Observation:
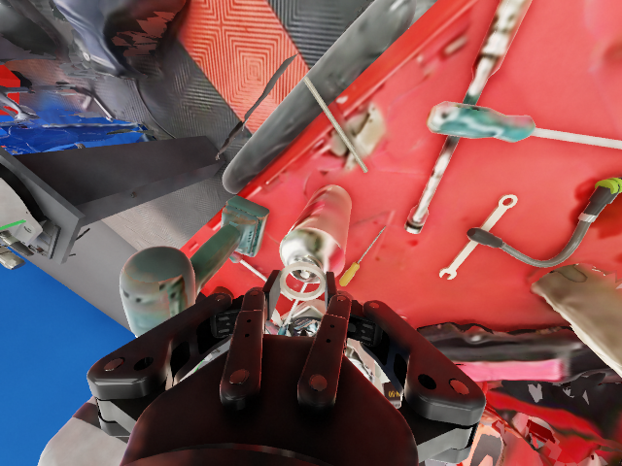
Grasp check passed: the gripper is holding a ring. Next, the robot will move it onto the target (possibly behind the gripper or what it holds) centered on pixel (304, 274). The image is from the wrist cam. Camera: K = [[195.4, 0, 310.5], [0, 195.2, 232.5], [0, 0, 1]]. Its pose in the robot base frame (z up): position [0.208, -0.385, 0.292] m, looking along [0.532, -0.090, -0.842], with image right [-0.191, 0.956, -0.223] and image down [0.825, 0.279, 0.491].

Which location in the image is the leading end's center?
(303, 279)
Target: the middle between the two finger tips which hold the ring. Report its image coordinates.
(303, 280)
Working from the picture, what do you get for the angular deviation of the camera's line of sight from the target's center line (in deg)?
44.5°
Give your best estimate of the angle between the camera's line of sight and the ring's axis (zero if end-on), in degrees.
44.0°
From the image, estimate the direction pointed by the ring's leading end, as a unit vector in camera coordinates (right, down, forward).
[0.05, -0.50, 0.86]
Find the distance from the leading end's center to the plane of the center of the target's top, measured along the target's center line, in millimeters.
5.8 mm
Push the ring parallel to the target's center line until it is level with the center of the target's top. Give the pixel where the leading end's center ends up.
(304, 275)
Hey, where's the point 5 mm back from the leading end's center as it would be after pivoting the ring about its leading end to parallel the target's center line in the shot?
(301, 283)
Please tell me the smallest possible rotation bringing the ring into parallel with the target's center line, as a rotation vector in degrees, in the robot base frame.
[10, 2, 0]
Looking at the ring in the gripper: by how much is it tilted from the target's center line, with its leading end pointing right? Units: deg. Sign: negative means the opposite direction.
-9.4
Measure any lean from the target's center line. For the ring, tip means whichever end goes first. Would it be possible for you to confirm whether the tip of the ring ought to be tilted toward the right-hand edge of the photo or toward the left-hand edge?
It ought to be tilted toward the right-hand edge.
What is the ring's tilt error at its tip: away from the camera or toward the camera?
The tip is off by 2.8° away from the camera.
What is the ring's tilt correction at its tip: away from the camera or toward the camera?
The tip needs 2.8° toward the camera.
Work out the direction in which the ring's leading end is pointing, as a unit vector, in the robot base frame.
[0.03, -0.17, -0.99]
